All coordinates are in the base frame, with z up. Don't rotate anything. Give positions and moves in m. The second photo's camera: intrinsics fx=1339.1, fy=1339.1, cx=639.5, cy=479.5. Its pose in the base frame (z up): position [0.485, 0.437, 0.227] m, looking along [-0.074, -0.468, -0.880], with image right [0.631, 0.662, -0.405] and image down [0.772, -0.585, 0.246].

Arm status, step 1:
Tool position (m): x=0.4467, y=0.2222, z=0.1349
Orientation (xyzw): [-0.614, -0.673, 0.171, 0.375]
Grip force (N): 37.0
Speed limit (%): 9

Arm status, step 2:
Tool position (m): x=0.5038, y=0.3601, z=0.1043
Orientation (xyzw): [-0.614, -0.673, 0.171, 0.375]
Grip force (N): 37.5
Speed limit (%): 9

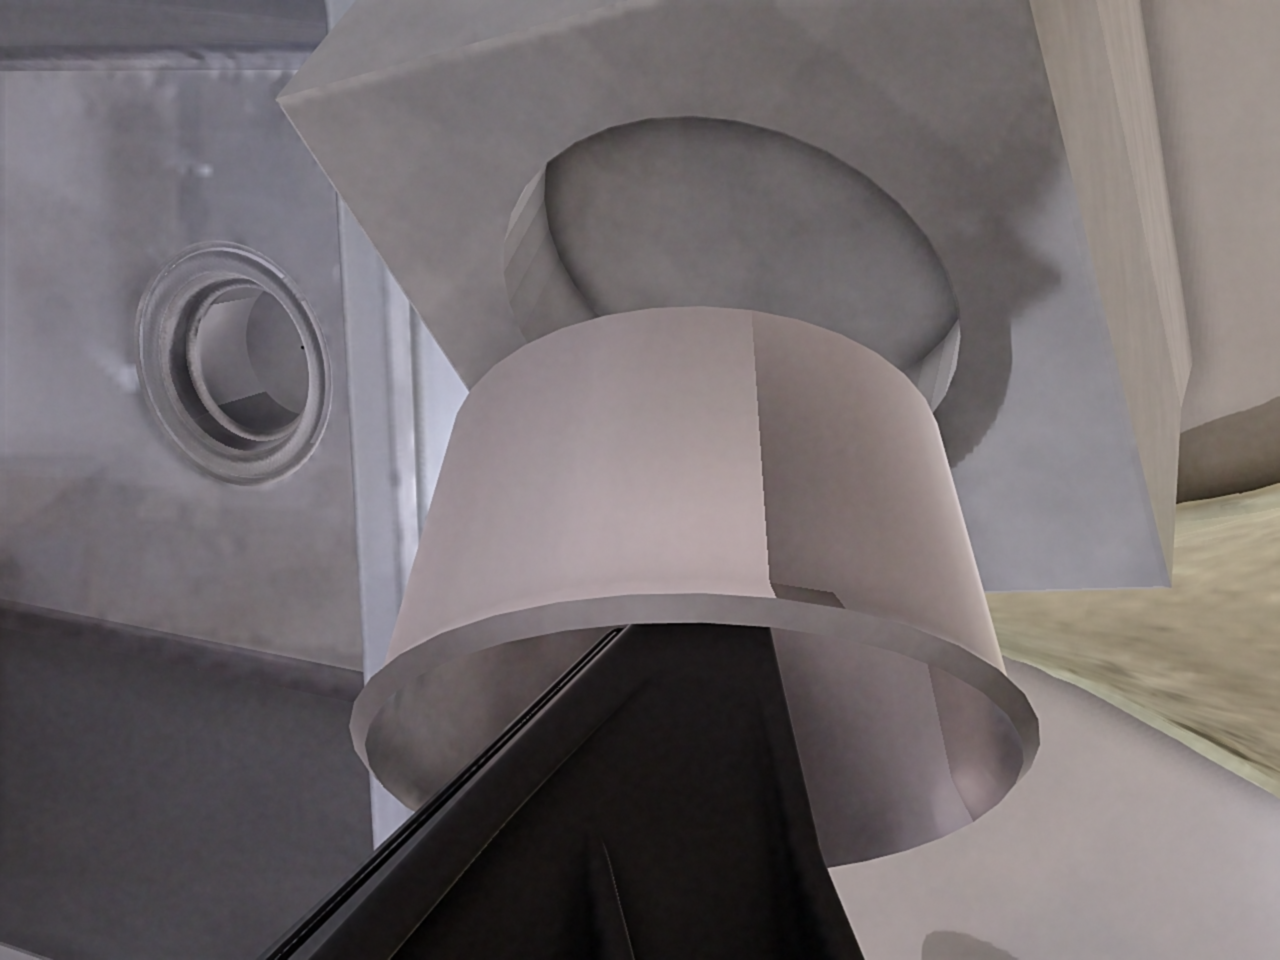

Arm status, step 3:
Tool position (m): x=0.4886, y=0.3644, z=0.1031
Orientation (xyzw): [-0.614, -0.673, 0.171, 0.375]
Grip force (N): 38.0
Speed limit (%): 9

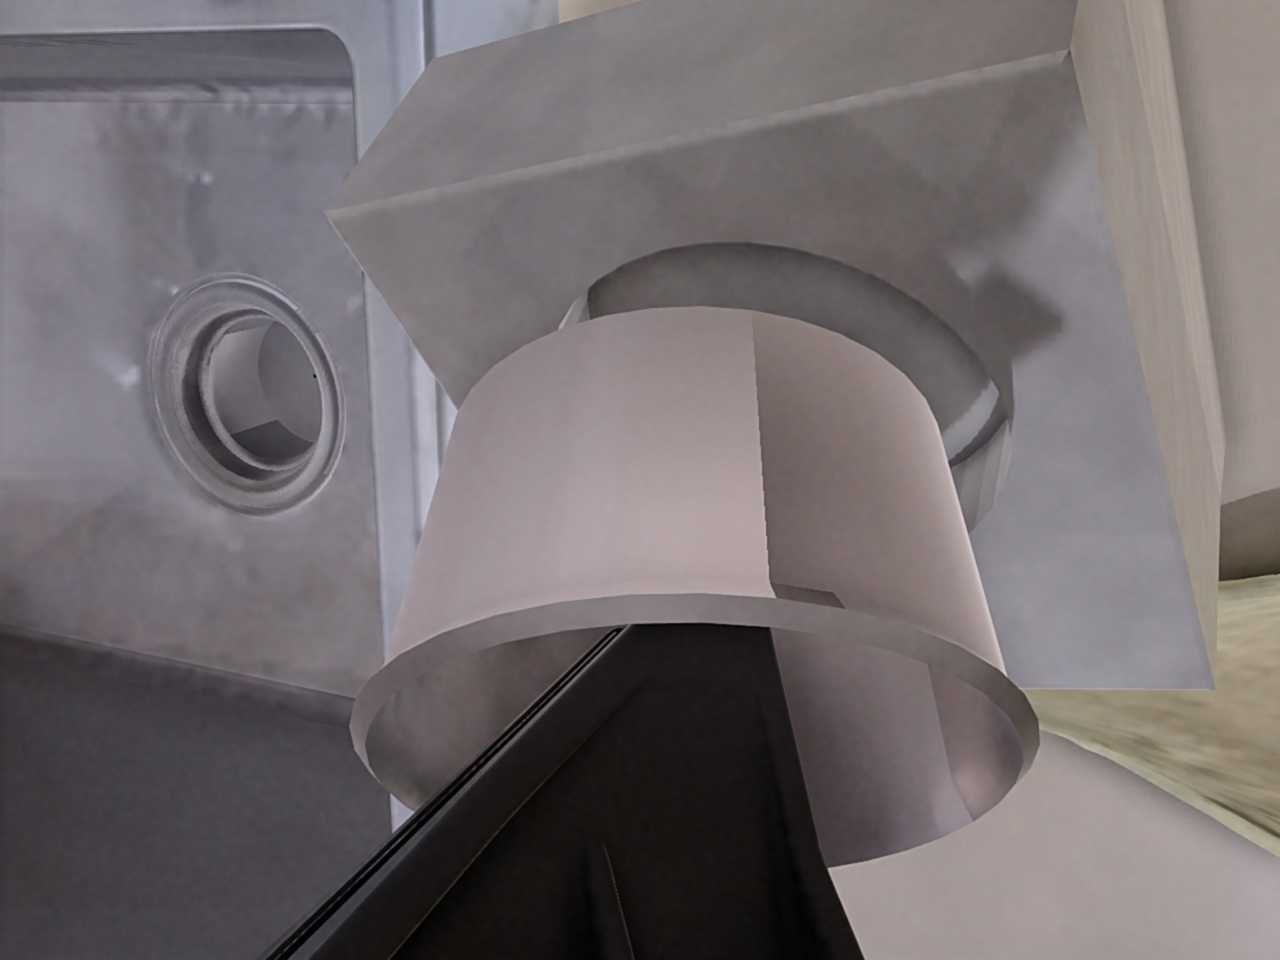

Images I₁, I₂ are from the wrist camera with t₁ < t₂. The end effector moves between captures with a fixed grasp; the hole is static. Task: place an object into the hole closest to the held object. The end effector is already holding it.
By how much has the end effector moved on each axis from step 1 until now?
x=0.0419, y=0.1422, z=-0.0318
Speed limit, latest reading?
9%
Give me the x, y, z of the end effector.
x=0.4886, y=0.3644, z=0.1031
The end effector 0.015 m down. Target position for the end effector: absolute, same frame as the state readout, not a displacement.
x=0.4886, y=0.3644, z=0.0881
